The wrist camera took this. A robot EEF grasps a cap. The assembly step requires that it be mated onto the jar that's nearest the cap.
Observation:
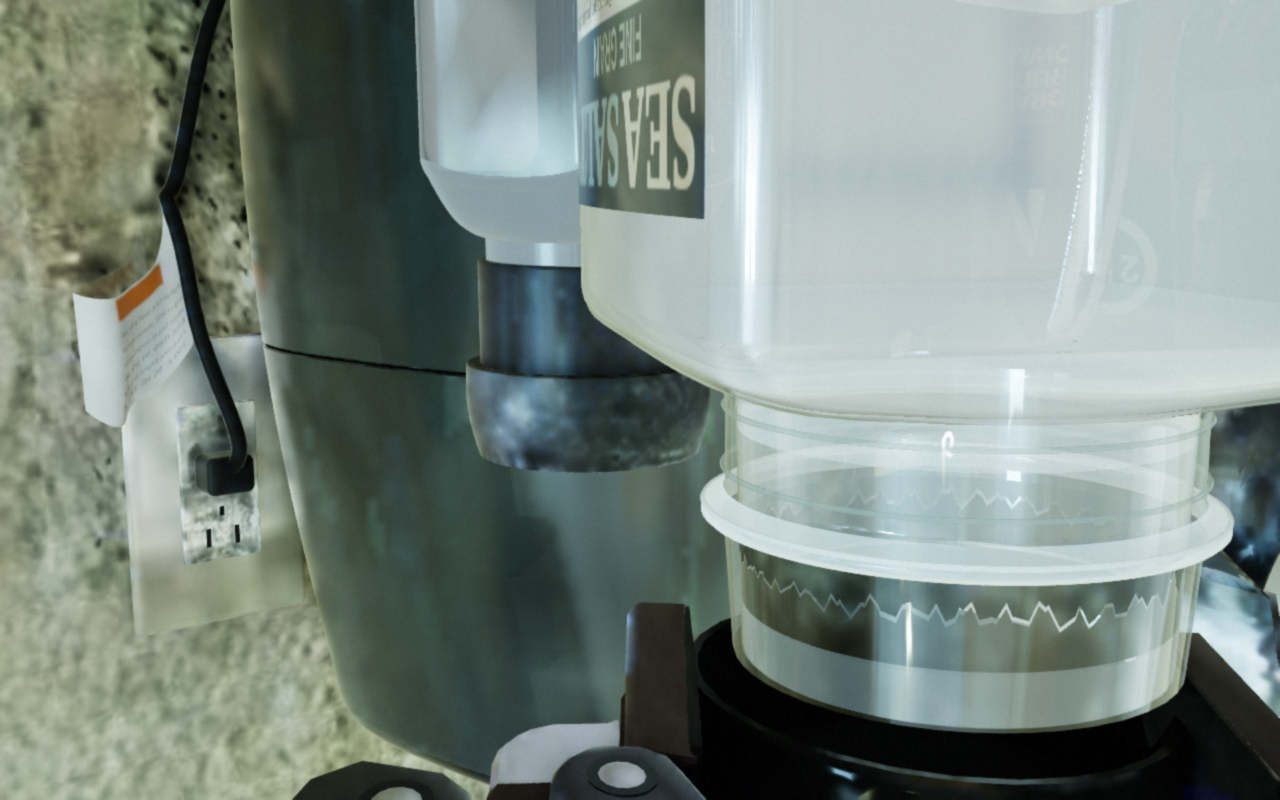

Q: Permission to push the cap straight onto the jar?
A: No. Tilt the cap's back end 4° right, pivoting on its leading end. Shift the cap 2.4 mm right and 1.1 mm to the far side. Then push it straight on.
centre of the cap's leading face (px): (928, 677)
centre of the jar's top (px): (951, 647)
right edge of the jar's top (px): (1186, 662)
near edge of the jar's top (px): (951, 732)
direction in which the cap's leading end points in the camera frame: [0.06, -0.98, -0.17]
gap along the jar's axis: 3.3 mm
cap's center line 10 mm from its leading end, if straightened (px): (926, 762)
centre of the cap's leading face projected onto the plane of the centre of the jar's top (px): (929, 648)
